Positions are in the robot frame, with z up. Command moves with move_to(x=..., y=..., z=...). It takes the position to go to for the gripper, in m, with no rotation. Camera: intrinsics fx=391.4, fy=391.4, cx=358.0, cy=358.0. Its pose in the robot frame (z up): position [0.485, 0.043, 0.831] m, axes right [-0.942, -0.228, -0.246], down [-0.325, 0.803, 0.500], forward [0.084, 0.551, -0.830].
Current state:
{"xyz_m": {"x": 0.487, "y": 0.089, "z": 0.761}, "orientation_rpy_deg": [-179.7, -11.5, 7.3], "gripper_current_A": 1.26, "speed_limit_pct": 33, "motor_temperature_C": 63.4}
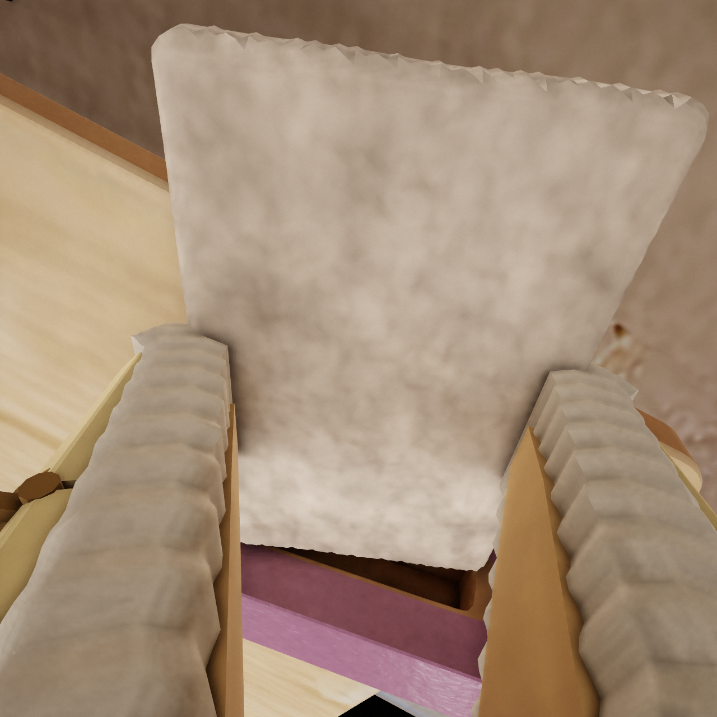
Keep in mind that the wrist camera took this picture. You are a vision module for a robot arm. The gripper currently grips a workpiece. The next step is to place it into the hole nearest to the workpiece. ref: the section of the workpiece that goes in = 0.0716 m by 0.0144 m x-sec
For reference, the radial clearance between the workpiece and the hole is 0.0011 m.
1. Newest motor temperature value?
63.4 C
